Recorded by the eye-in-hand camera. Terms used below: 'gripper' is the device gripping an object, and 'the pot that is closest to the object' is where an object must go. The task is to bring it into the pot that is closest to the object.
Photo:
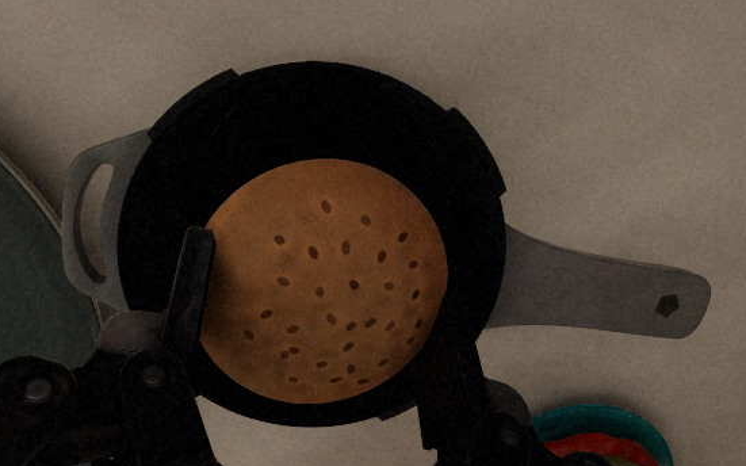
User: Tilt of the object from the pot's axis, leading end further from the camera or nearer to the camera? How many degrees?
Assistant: 3.4° nearer
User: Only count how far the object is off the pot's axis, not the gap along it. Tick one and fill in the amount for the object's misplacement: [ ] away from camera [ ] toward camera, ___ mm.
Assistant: Toward camera, 1 mm
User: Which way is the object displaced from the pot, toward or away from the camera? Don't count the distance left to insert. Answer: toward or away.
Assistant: toward
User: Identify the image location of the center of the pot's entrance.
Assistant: (313, 264)
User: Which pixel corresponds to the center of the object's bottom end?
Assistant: (317, 280)
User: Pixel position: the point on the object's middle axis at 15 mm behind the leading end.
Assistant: (323, 306)
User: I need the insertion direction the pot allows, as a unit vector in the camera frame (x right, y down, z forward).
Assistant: [-0.03, -0.33, 0.94]
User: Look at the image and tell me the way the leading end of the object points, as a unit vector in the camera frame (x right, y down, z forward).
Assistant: [-0.10, -0.38, 0.92]
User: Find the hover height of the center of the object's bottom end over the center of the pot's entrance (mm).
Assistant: 15
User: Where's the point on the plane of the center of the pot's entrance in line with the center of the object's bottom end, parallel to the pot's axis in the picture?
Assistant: (315, 261)
